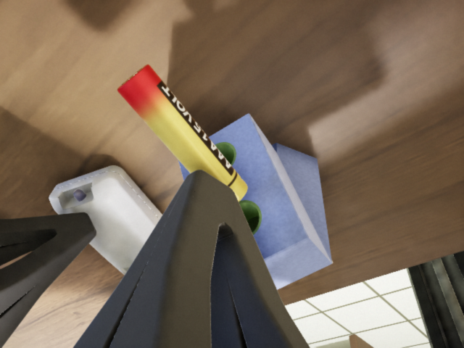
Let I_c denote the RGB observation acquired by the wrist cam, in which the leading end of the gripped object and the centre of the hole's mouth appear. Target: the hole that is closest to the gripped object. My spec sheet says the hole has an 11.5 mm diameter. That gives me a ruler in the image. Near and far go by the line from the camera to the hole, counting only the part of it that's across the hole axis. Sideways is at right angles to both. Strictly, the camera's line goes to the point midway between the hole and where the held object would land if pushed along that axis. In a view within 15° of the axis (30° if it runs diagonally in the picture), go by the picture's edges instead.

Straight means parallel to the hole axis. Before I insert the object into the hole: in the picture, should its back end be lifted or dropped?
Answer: Dropped
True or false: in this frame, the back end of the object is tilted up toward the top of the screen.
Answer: True
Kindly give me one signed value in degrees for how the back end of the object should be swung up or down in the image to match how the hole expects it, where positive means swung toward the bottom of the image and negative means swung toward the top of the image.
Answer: +8°
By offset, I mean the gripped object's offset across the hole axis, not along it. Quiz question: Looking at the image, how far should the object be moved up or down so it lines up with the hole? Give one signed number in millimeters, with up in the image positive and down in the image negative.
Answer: -3.7 mm
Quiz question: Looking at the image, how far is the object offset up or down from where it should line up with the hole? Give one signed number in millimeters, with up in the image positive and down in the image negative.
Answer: +3.7 mm
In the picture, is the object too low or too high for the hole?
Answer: It's too high in the picture.
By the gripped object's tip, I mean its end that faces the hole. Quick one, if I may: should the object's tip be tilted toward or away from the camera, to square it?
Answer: Away
